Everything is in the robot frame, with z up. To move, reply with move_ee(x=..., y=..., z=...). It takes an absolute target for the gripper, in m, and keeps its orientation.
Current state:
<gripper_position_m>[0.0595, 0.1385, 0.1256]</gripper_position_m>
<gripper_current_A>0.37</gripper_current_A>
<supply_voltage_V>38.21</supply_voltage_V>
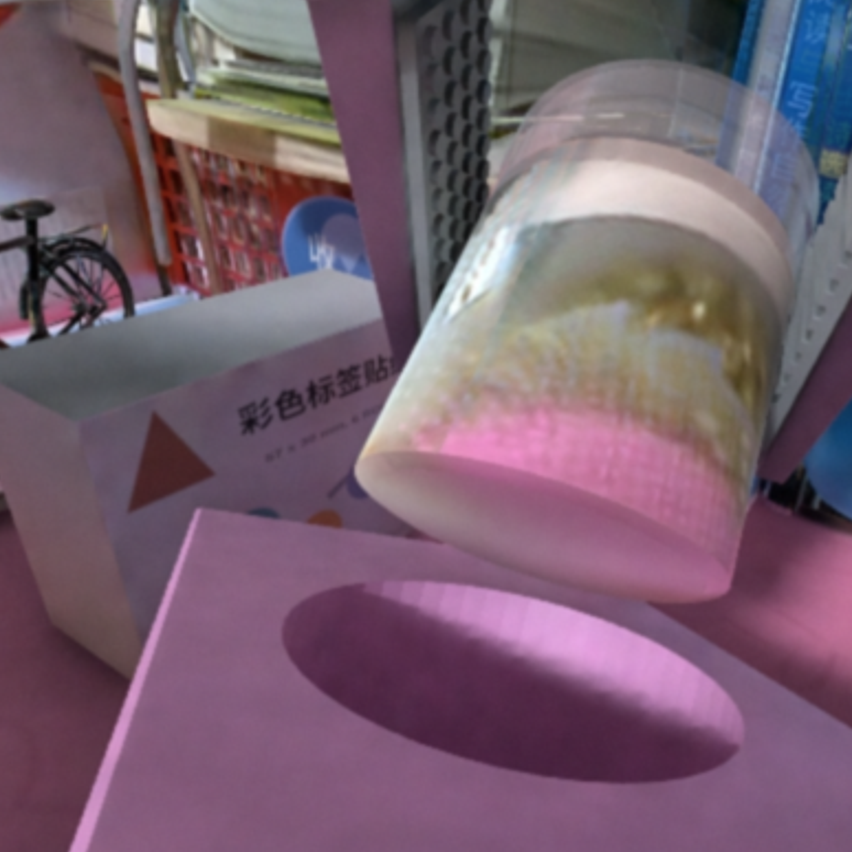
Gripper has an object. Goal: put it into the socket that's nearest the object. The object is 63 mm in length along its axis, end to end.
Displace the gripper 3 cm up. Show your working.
Now at [0.0595, 0.1385, 0.1256]
Move by [0.0000, 0.0000, 0.0300]
x: 0.0595 + 0.0000 = 0.0595
y: 0.1385 + 0.0000 = 0.1385
z: 0.1256 + 0.0300 = 0.1556
Answer: move_ee(x=0.0595, y=0.1385, z=0.1556)
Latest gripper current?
0.37 A
